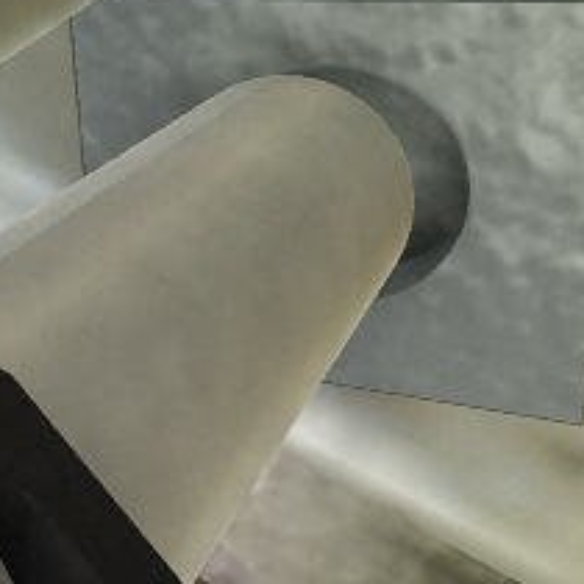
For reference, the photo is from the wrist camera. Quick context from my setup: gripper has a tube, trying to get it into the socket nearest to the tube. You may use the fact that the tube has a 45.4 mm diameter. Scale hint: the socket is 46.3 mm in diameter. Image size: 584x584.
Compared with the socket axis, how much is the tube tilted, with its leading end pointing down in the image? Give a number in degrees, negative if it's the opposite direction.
8

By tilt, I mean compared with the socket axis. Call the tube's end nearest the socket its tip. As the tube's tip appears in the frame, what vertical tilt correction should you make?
Tip tilted up

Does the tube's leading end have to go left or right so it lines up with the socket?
Right

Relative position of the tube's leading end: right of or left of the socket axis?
Left

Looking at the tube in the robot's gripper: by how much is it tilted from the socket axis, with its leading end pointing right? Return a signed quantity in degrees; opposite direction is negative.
0

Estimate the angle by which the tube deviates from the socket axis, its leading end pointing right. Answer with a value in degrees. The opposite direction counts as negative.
0

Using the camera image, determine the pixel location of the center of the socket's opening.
[333, 189]

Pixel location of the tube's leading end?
[281, 202]

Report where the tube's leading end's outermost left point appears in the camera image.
[164, 174]

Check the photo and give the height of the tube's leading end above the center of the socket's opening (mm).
7 mm

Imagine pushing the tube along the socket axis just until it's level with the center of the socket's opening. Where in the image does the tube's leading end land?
[292, 187]
